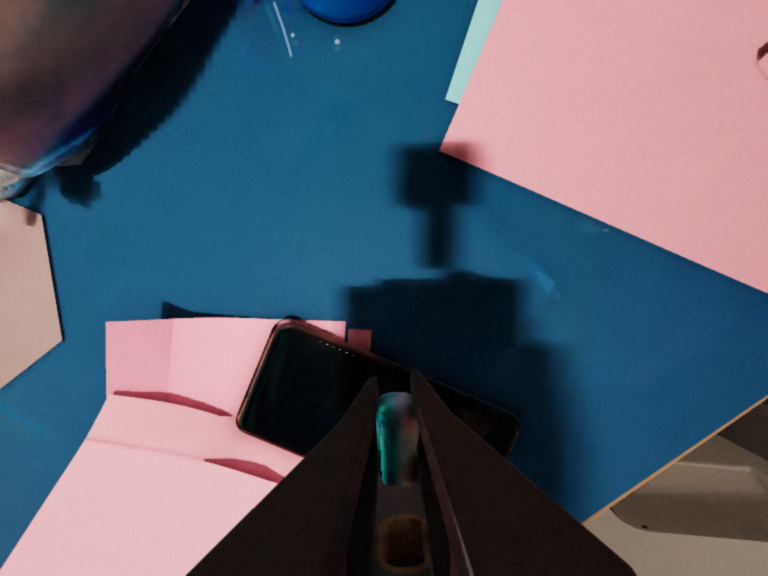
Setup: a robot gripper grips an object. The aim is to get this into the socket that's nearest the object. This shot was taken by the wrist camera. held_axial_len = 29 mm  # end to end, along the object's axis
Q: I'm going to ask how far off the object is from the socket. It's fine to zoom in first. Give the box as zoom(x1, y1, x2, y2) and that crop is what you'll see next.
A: zoom(250, 306, 520, 576)
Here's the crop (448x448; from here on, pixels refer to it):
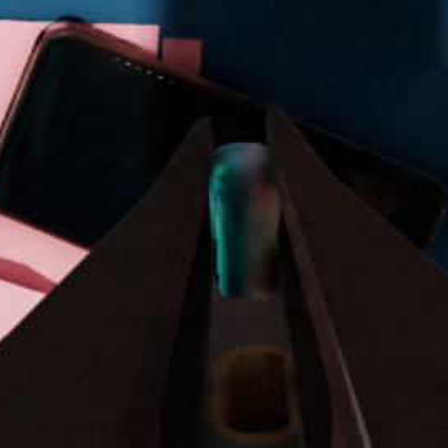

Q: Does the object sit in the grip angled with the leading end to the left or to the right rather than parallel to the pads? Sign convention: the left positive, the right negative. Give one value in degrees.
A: 0

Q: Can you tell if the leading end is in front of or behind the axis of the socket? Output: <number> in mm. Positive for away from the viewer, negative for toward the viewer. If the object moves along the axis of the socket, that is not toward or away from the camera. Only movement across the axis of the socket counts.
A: 4

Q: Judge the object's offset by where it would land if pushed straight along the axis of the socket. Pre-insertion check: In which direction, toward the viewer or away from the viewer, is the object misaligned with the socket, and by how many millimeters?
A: Away from the viewer, 4 mm

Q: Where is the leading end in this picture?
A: (248, 279)

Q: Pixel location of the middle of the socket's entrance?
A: (256, 389)

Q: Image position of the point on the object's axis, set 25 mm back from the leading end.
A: (244, 169)

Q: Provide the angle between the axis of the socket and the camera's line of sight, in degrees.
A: 42°

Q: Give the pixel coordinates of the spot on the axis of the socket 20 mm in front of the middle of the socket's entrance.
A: (247, 301)

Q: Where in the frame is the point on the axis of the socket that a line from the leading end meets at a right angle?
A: (247, 293)

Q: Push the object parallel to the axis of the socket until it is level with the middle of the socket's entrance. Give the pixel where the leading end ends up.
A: (256, 372)

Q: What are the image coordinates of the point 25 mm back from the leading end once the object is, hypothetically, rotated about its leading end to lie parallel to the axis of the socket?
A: (237, 168)
